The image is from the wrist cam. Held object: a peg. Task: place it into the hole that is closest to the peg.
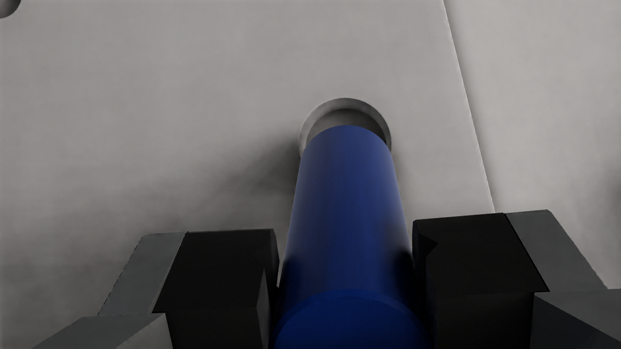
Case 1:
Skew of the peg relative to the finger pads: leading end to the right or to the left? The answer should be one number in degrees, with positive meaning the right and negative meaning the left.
+1
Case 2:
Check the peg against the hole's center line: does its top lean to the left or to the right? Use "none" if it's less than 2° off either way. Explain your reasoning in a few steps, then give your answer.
Leading end at (346, 168)
30 mm back along its center line: (348, 259)
If it were straight, that would be at (342, 159)
The difference has a component of 5.2 px to the right
At about 8.01 px/mm, that's 5.2 / 8.01 = 0.6 mm
Its top leans asin(0.6 / 30) = 1° that way, so its leading end points to the left
=> none
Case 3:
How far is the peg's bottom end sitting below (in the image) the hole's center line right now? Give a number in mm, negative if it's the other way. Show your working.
Leading end at (346, 168), hole at (344, 143)
Gap along the axis ≈ 6.3 mm
Pushed straight in, it lands at (346, 169)
Its miss has a component of 26.1 px toward the bottom of the picture
Scale that way ≈ 5.44 px/mm
Offset = 26.1 / 5.44 = 4.8 mm
=> +4.8
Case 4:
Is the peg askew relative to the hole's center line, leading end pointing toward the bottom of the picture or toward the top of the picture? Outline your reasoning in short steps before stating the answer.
Leading end at (346, 168)
30 mm back along its center line: (348, 259)
If it were straight, that would be at (342, 159)
The difference has a component of 100.8 px toward the bottom of the picture
At about 8.0 px/mm, that's 100.8 / 8.0 = 12.6 mm
Its top leans asin(12.6 / 30) = 25° that way, so its leading end points toward the top of the picture
=> Up
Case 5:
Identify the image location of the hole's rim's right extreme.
(391, 143)
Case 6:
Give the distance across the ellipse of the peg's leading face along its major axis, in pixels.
94 px
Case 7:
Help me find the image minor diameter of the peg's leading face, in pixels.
85 px
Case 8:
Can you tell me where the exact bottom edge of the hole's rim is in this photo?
(344, 189)
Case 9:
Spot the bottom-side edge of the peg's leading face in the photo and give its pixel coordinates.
(346, 210)
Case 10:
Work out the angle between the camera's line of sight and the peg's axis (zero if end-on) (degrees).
23°
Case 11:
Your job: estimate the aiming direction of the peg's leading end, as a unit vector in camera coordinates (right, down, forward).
[0.05, -0.39, 0.92]
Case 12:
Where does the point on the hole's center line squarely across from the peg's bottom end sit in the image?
(343, 140)
